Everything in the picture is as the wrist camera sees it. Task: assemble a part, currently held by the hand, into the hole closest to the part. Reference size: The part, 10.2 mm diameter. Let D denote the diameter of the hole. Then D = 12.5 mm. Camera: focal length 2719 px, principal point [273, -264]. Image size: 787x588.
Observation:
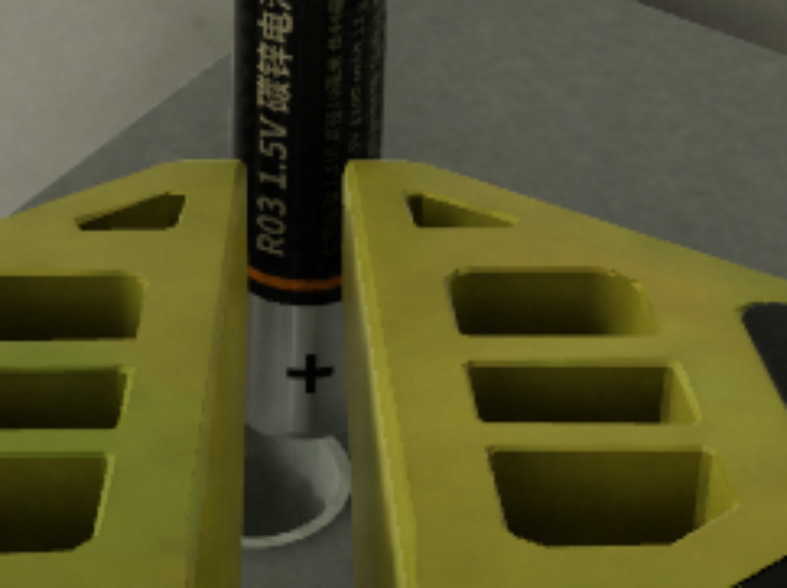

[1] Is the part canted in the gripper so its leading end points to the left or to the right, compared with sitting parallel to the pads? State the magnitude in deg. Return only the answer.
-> Left, 1.5°
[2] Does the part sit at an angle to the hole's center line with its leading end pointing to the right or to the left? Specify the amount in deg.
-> Left, 0.5°
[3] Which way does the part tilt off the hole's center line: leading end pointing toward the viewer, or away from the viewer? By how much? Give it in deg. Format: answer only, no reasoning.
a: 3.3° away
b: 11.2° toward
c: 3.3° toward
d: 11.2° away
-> c
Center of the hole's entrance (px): [251, 475]
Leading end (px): [299, 412]
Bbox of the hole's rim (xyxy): [163, 416, 338, 537]
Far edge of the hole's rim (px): [252, 416]
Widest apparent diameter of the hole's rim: 175 px
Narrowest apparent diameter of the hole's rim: 120 px
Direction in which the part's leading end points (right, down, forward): [-0.02, 0.92, 0.40]
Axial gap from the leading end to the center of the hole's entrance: 6 mm
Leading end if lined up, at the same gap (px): [251, 411]
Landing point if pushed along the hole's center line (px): [298, 475]
